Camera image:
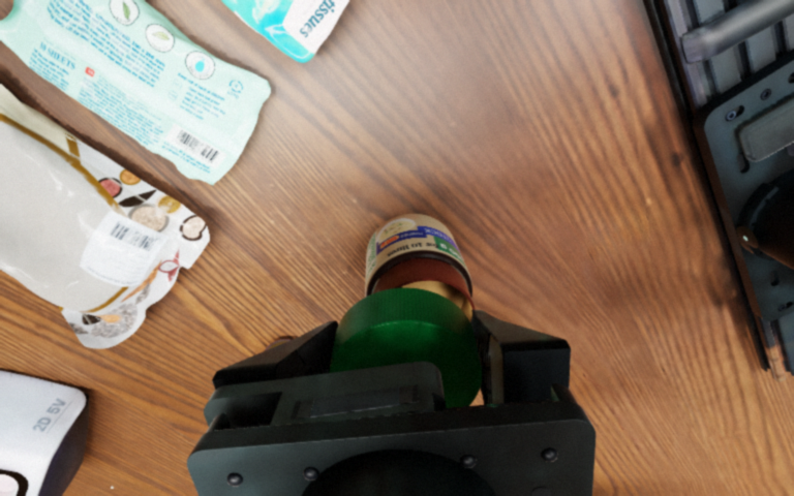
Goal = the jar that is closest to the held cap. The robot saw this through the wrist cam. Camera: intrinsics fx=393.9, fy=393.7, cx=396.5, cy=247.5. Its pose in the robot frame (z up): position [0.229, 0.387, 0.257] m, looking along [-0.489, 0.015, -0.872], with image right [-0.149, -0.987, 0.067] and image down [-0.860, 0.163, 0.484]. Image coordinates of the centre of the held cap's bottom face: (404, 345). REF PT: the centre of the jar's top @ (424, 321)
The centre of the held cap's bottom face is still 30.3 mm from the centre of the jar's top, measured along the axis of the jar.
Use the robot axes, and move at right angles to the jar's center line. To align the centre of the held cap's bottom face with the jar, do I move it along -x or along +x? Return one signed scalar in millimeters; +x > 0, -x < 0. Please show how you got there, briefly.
Move right ≈ 12.3 mm, along [-0.01, -1.00, 0.00]
Move to the far side ≈ 12.9 mm, along [-1.00, 0.01, 0.00]
x: 12.3 × -0.01 + 12.9 × -1.0 = -13.0 mm
Answer: -13.0

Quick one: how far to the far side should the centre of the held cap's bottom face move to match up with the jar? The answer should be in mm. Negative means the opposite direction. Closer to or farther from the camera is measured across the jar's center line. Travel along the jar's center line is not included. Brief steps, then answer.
Leading end at (404, 345), jar at (424, 321)
Gap along the axis ≈ 30.3 mm
Pushed straight on, it lands at (400, 306)
Its miss has a component of 18.0 px to the near side
Scale that way ≈ 1.4 px/mm
Offset = 18.0 / 1.4 = 12.9 mm
Answer: +12.9

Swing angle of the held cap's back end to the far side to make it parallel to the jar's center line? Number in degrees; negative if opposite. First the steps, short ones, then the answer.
Leading end at (404, 345)
10 mm back along its center line: (405, 360)
If it were straight, that would be at (406, 360)
The difference has a component of 0.3 px to the near side
At about 1.57 px/mm, that's 0.3 / 1.57 = 0.2 mm
Its back end leans asin(0.2 / 10) = 1° that way, so its leading end points to the far side
Answer: +1

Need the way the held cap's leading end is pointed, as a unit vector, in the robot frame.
[-0.02, -0.07, -1.00]

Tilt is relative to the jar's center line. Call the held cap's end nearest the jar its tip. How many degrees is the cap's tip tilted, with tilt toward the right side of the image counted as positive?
4°

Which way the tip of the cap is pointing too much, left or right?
It points too much to the right.

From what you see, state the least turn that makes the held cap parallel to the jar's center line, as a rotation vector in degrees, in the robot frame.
[4, -1, 0]

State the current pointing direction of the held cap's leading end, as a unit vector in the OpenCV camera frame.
[0.00, -0.48, 0.88]

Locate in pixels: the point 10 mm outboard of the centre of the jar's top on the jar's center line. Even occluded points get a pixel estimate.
(426, 333)
